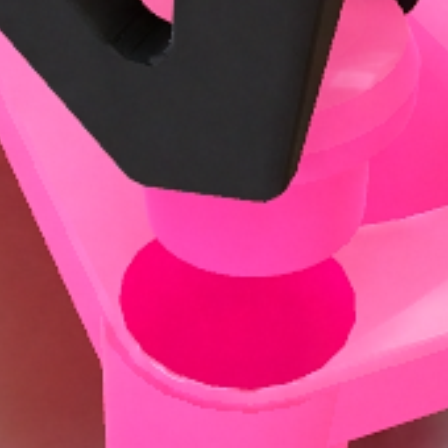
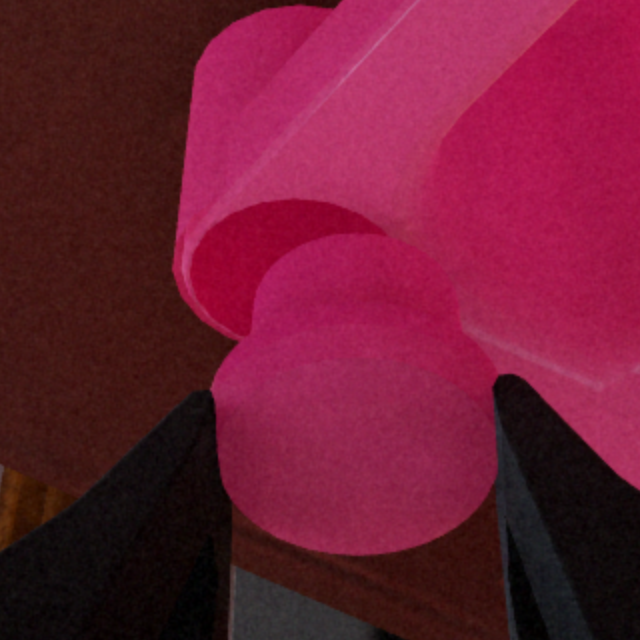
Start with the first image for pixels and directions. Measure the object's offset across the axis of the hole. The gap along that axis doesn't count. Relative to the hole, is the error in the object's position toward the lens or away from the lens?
Away from the lens
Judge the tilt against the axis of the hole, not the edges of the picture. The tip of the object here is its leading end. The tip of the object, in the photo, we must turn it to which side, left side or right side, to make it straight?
left
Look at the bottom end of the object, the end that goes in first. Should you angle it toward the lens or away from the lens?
away
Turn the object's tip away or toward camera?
away
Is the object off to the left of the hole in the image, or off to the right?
It's off to the right.
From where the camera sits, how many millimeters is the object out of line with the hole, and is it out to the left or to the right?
1 mm, to the right
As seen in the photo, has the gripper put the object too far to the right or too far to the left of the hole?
It has put it too far to the right.
